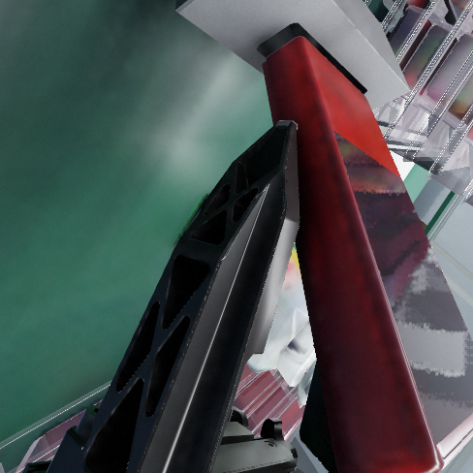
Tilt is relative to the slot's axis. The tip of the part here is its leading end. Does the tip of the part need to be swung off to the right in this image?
Yes.
